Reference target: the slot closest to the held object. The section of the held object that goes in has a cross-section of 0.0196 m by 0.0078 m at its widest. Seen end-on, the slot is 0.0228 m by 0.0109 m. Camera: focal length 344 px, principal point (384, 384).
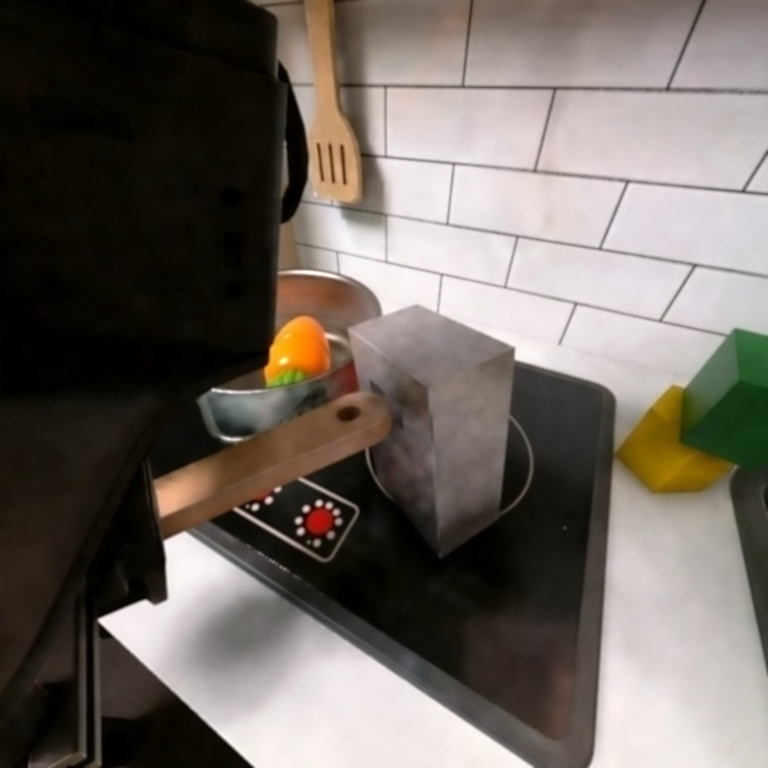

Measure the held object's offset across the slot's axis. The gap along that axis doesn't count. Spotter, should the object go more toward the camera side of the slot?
No
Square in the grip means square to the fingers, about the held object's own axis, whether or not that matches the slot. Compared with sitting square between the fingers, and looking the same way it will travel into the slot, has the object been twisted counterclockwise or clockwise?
counterclockwise
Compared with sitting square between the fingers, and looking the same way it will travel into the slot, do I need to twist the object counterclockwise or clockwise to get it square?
clockwise
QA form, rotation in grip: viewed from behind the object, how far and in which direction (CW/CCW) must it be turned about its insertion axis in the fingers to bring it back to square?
14° CW
